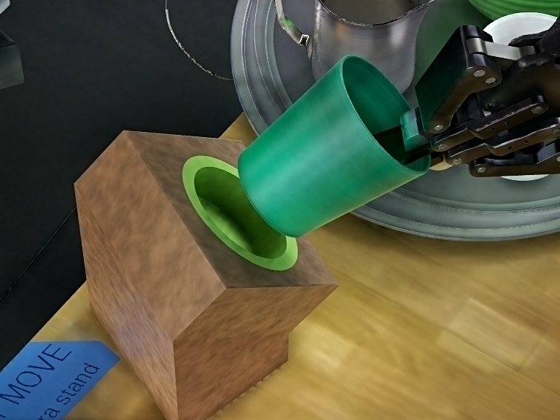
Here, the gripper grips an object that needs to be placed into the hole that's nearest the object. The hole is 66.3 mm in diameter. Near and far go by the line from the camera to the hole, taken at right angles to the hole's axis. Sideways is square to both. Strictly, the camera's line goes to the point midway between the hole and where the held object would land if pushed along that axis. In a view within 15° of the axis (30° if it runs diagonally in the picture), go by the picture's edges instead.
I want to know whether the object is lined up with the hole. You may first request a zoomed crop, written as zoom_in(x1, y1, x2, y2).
zoom_in(140, 10, 420, 290)
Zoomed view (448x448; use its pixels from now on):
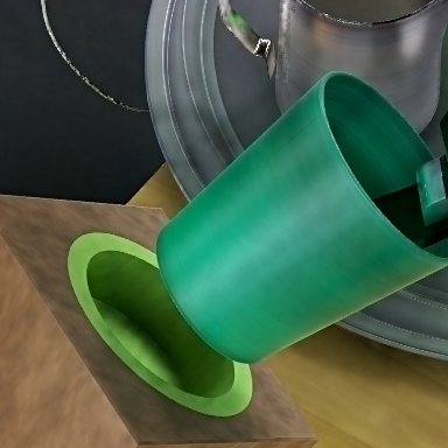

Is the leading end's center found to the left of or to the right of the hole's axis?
Right

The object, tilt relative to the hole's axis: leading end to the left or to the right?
Left

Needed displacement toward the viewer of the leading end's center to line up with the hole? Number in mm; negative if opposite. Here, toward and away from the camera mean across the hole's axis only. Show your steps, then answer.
Leading end at (208, 296), hole at (161, 323)
Gap along the axis ≈ 21.2 mm
Pushed straight in, it lands at (168, 335)
Its miss has a component of 3.8 px toward the viewer
Scale that way ≈ 1.26 px/mm
Offset = 3.8 / 1.26 = 3.0 mm
So: -3.0

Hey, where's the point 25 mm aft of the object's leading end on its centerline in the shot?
(263, 257)

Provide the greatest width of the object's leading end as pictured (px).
162

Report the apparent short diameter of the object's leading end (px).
67

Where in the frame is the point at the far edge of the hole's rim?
(190, 294)

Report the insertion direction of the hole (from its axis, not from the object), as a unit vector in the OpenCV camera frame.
[-0.64, 0.64, 0.42]

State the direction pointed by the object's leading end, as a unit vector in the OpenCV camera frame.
[-0.75, 0.52, 0.41]

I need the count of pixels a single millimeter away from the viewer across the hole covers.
1.3

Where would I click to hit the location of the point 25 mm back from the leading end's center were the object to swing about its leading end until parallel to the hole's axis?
(255, 248)
